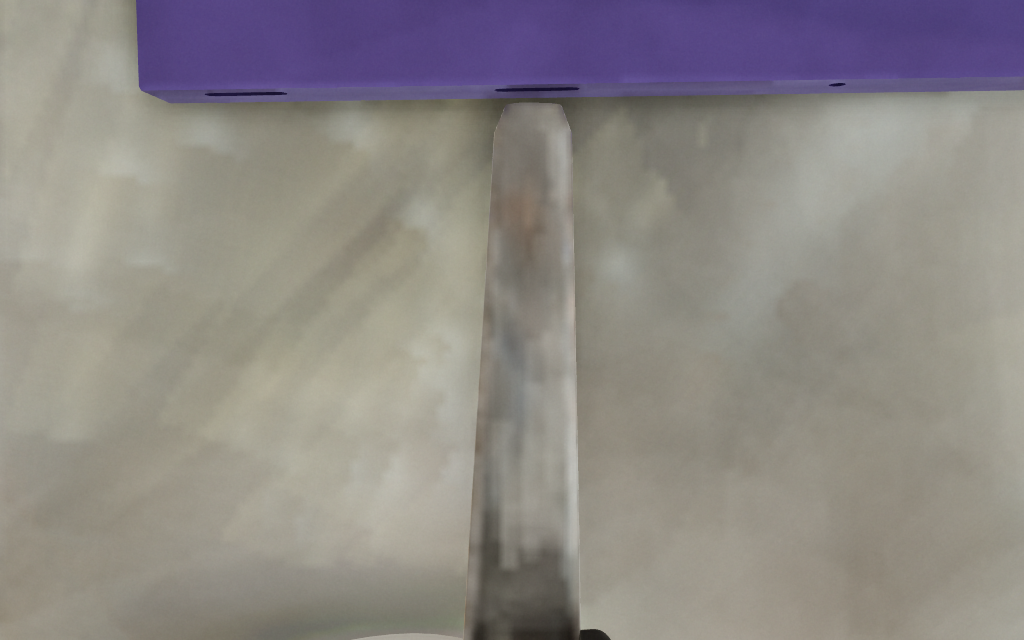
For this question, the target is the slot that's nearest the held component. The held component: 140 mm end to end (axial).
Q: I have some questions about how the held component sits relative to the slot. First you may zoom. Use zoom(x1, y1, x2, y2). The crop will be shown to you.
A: zoom(350, 10, 700, 360)
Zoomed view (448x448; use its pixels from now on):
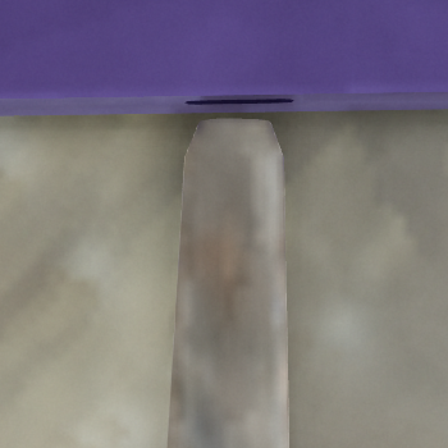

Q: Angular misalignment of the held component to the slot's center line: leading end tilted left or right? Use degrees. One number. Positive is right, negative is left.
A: +1.4

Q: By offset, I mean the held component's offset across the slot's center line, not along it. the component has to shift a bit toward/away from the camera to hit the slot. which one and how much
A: away, 1.7 mm

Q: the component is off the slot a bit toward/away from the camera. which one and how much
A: toward, 1.7 mm

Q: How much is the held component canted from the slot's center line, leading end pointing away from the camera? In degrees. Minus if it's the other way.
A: +10.7
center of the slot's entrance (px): (239, 101)
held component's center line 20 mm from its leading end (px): (231, 297)
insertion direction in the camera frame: [-0.01, -1.00, -0.06]
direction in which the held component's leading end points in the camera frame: [0.02, -0.99, 0.13]
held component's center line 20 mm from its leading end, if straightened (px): (235, 301)
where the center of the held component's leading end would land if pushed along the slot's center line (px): (234, 98)
